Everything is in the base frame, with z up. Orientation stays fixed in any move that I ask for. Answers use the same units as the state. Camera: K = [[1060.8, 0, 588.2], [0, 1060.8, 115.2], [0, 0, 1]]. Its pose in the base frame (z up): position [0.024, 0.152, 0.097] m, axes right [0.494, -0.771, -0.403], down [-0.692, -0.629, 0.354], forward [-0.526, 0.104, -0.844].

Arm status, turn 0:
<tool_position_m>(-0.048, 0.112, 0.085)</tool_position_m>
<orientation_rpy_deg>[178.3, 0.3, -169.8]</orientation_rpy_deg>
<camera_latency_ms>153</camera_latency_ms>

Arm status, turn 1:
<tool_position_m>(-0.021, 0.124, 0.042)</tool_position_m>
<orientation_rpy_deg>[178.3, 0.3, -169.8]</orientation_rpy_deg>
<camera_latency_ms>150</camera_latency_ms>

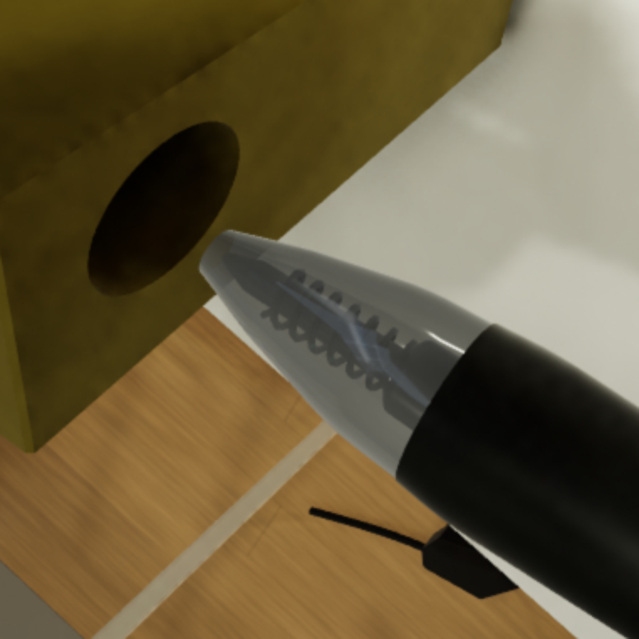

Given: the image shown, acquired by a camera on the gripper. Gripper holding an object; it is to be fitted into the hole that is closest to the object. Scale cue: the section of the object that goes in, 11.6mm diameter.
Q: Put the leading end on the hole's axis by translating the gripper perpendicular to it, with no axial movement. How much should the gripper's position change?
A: (-0.001, 0.000, -0.002)

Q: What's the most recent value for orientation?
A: [178.3, 0.3, -169.8]
